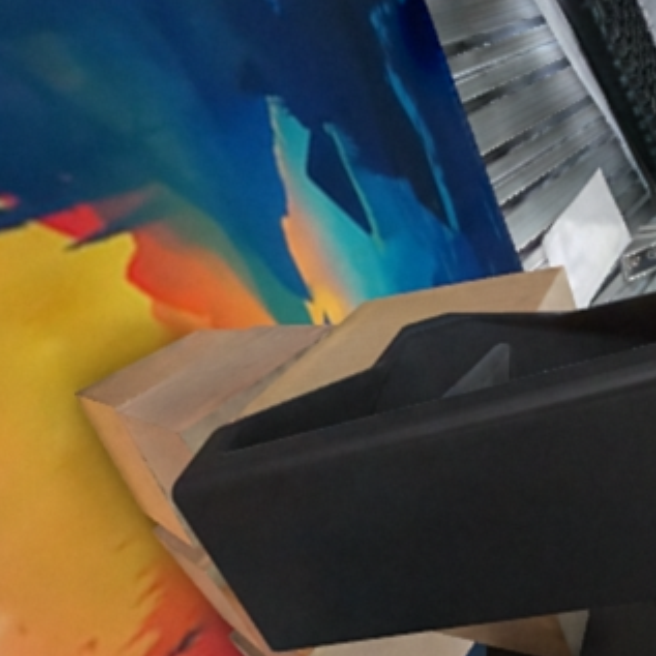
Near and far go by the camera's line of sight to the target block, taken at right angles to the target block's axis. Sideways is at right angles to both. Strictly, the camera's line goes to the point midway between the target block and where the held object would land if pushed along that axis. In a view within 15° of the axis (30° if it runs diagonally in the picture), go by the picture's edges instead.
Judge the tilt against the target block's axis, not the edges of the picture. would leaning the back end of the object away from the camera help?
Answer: no

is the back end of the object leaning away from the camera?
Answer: yes

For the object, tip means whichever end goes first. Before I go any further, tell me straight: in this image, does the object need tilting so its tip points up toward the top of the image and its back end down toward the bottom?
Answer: Yes

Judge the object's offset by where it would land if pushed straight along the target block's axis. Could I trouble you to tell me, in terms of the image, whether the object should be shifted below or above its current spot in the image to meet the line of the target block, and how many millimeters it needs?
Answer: Below, 6.6 mm

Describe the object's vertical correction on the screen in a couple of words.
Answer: Move it down

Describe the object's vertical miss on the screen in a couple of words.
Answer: Too far up

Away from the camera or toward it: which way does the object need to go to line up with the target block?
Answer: away

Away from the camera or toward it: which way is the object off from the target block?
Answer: toward
